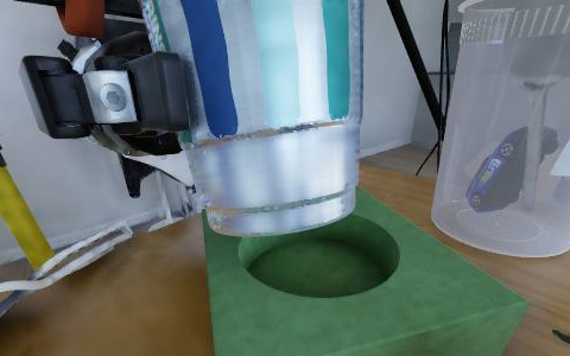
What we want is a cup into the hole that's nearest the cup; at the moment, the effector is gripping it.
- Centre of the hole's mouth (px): (316, 242)
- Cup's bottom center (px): (281, 213)
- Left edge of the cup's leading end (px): (213, 221)
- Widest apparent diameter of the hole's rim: 161 px
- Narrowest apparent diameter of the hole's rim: 88 px
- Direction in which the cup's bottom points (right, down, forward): [0.15, 0.94, 0.31]
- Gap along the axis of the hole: 16.2 mm
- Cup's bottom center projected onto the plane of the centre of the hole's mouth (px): (282, 243)
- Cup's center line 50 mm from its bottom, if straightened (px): (276, 91)

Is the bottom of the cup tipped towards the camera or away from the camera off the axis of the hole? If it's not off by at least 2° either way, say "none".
Towards

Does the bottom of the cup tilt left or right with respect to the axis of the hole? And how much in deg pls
Right, 7°

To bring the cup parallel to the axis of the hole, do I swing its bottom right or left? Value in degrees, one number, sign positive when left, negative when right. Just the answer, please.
7

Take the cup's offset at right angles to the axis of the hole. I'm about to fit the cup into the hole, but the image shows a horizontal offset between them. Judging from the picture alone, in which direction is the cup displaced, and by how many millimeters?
Left, 16.2 mm.

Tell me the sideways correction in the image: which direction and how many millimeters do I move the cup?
Right, 16.2 mm
